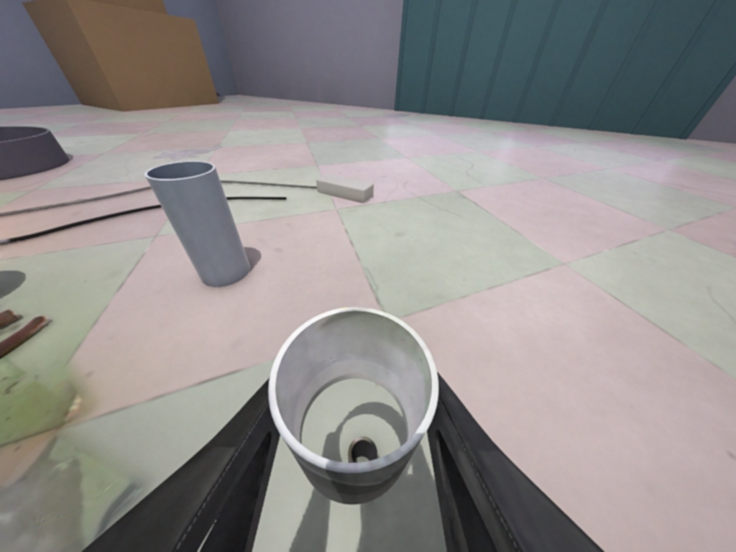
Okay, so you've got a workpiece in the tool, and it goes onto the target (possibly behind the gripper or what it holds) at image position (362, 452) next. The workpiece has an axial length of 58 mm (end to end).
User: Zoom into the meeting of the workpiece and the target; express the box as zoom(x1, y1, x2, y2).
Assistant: zoom(220, 330, 430, 540)
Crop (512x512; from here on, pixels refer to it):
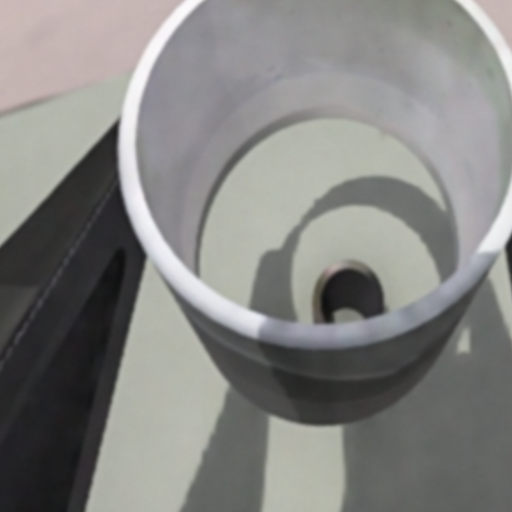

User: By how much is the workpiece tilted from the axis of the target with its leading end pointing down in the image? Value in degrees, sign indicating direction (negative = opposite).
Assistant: -1

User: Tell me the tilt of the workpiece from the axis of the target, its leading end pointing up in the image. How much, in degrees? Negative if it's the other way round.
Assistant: +1

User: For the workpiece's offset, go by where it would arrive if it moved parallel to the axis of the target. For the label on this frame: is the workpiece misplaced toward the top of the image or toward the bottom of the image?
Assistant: Bottom

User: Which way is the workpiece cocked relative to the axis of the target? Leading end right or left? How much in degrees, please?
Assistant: 0°

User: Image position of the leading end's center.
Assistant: (328, 241)

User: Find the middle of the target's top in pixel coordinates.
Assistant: (348, 300)

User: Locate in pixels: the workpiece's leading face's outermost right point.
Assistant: (463, 243)

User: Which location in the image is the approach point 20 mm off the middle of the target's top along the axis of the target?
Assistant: (350, 273)

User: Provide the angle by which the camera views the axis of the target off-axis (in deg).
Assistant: 14°

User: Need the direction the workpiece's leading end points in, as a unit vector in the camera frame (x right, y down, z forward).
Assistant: [-0.04, 0.75, 0.66]

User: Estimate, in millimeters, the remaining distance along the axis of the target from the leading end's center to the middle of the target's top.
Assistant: Can't tell exactly when looking along the axis: roughly 42 to 61 mm. A look from the side would help.

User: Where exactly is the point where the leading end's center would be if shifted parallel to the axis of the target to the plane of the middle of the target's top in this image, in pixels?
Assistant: (328, 308)
